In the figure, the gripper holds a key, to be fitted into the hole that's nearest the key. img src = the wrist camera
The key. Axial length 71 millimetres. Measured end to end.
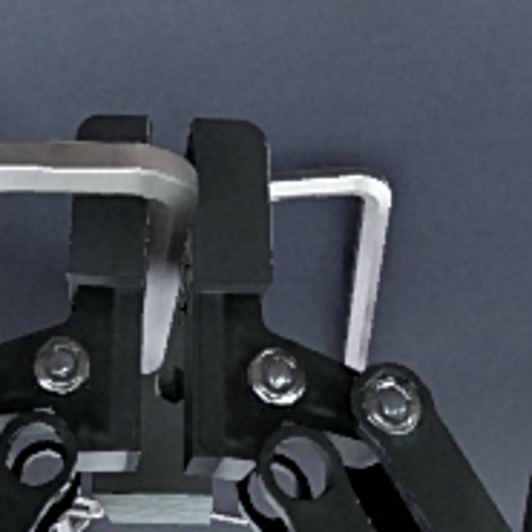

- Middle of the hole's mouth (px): [173, 384]
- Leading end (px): [146, 357]
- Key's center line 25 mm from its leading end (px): [153, 309]

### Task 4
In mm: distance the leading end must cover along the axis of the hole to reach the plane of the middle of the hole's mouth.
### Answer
Unclear when looking along the axis: about 23 to 42 mm. A look from the side would help.
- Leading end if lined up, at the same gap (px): [169, 339]
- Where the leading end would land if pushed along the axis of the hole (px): [153, 399]
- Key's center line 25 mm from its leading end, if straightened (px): [137, 308]

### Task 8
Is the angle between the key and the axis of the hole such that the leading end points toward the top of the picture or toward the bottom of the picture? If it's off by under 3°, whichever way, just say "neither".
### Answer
neither

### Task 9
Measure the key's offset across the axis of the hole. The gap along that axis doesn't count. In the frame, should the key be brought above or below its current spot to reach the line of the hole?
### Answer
Above

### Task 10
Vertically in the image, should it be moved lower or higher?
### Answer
Higher

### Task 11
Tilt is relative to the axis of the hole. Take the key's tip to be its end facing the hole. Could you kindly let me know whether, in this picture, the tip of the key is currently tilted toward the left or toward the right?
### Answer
The tip is tilted toward the left.

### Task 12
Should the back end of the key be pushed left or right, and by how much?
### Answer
Left, 5.0°

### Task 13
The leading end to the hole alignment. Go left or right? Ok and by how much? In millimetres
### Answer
3.9 mm right
